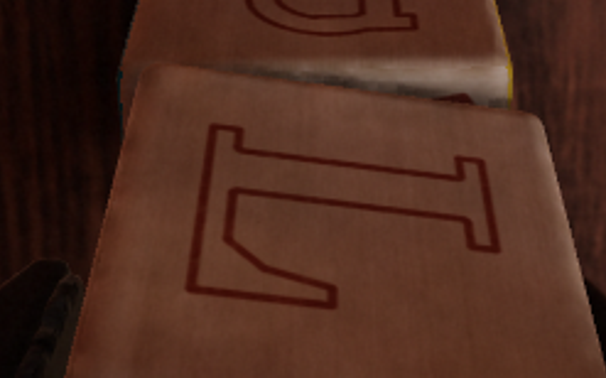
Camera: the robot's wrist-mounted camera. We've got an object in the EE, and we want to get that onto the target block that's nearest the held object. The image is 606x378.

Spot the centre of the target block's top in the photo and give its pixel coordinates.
[317, 235]
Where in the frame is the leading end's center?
[314, 240]
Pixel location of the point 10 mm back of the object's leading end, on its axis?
[312, 340]
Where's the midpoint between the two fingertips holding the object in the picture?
[301, 369]
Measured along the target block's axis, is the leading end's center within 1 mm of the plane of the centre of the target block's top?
Yes
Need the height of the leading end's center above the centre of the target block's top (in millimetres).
0.4
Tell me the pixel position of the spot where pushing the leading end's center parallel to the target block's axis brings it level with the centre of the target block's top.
[314, 236]
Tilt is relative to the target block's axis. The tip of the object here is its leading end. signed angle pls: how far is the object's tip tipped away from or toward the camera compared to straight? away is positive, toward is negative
-2°
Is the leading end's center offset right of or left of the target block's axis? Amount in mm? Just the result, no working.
0.2 mm left
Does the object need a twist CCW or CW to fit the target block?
It needs a 10° twist CCW.
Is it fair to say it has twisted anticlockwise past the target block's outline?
No
